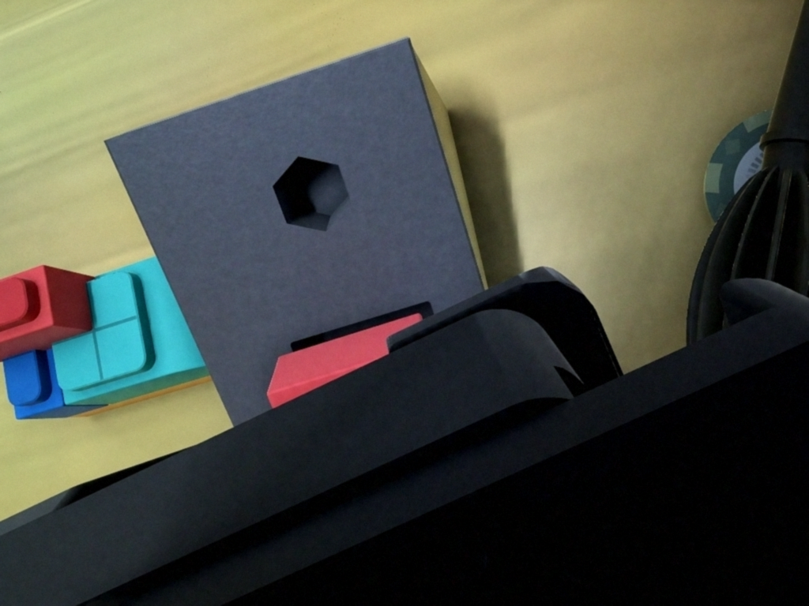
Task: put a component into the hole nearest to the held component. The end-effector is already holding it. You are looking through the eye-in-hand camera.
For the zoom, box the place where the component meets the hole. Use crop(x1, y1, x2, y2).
crop(260, 180, 540, 460)
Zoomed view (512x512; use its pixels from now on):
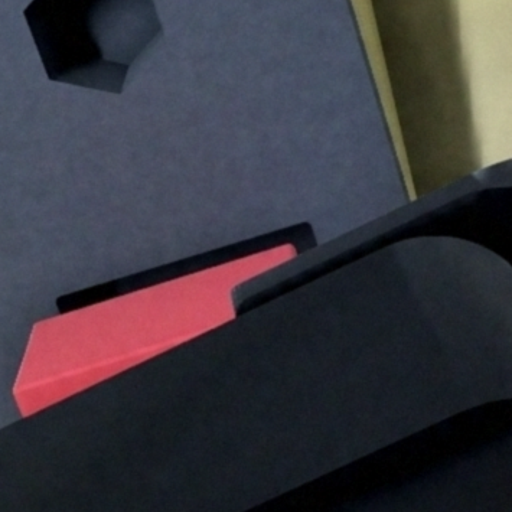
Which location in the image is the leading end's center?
[183, 342]
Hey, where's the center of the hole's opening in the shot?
[202, 319]
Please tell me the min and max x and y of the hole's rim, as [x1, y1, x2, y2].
[53, 220, 348, 413]
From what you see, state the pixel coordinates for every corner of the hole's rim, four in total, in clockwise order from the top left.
[53, 298], [309, 220], [348, 339], [100, 413]
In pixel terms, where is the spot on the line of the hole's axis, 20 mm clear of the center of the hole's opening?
[197, 394]
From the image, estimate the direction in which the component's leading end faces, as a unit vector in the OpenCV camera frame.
[-0.05, -0.28, 0.96]
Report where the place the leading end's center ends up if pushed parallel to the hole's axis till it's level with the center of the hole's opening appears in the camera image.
[185, 316]
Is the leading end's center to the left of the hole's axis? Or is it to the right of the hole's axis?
left
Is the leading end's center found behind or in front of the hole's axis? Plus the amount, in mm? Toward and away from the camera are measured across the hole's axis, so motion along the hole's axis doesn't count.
0 mm
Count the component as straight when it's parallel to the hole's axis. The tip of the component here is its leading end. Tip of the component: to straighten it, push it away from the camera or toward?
Toward
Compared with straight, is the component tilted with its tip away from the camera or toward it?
It's tilted with its tip away from the camera.
